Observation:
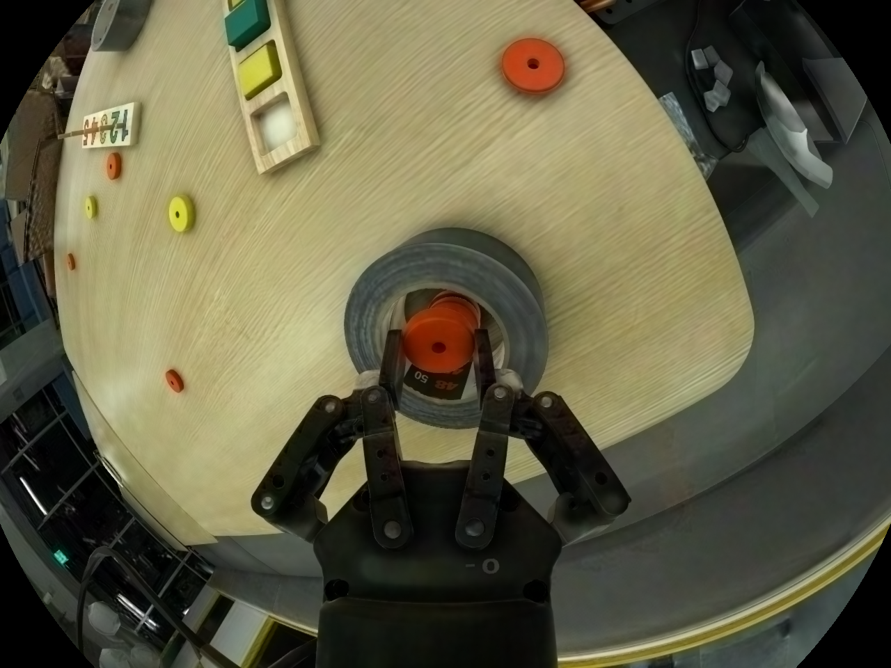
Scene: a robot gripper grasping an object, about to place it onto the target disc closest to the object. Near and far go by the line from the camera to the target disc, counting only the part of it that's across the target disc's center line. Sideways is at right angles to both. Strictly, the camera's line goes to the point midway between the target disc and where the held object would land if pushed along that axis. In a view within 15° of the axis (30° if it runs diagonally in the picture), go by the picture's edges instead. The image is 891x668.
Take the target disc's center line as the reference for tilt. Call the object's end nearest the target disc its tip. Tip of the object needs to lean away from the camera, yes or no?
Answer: Yes

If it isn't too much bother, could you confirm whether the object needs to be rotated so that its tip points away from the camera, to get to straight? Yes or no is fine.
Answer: Yes

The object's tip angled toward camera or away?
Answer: toward

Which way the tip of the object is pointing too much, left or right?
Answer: It points too much to the left.

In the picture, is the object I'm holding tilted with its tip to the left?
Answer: Yes

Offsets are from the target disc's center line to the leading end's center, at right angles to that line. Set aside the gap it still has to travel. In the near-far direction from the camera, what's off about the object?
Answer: It's too near the camera.

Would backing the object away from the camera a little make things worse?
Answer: No
